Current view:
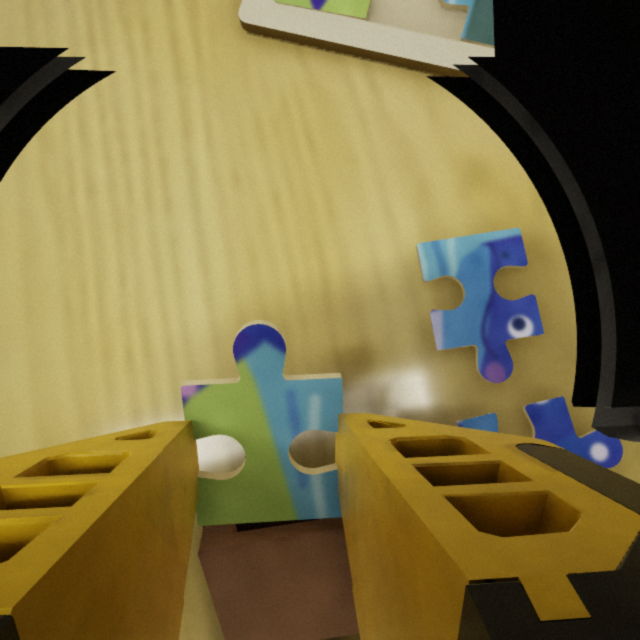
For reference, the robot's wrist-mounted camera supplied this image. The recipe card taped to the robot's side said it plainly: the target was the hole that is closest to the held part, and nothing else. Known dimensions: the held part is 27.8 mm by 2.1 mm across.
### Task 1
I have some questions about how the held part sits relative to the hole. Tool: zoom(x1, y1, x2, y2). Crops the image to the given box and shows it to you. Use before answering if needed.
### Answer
zoom(150, 220, 510, 580)
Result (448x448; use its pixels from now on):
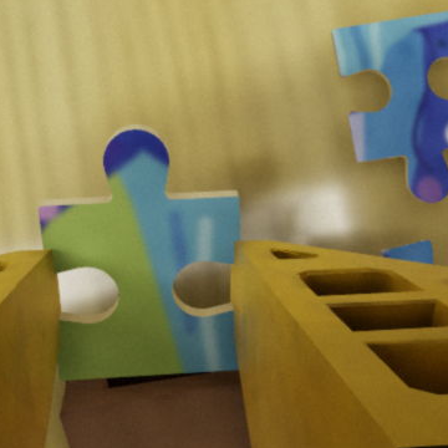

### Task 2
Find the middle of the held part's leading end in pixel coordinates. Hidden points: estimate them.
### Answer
[151, 370]

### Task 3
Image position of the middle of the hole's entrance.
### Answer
[192, 367]

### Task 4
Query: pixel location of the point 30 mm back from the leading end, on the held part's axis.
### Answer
[139, 193]

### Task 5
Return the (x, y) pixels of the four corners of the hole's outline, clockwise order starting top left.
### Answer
[104, 372], [280, 345], [283, 361], [102, 389]

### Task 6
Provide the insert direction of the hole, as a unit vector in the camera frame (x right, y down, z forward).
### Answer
[0.14, 0.91, 0.39]

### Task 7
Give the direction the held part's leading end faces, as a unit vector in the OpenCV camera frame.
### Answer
[0.03, 0.95, 0.33]

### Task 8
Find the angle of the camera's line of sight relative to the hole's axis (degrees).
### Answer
48°

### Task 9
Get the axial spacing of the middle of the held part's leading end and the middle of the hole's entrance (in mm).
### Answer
5.0 mm

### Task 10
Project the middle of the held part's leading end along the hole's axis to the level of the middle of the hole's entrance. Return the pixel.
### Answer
[157, 395]

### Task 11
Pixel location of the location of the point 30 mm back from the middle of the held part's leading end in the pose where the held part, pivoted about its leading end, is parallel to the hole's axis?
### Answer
[112, 202]

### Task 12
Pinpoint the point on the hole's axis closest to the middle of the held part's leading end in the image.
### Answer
[187, 343]

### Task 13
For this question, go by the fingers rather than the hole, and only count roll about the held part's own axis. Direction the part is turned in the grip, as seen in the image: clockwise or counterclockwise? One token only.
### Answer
clockwise

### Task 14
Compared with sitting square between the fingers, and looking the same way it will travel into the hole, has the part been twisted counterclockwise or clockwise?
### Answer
clockwise

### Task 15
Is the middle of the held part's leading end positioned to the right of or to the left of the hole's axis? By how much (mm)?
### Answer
Left, 6.4 mm

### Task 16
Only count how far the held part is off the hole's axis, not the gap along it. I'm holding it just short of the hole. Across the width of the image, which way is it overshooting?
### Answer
To the left.

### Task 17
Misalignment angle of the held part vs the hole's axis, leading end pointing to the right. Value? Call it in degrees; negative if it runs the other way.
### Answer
-7

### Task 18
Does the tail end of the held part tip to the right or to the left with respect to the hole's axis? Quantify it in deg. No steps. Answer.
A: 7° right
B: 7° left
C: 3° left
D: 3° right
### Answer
A

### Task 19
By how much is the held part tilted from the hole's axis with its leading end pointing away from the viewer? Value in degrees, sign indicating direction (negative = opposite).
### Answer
-3

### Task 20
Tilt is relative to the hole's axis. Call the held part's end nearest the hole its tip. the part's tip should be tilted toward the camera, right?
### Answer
no

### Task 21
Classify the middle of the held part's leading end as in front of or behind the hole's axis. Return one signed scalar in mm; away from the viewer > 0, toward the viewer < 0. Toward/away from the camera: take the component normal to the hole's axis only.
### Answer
-3.9

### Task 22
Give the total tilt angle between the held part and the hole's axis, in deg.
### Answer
8°
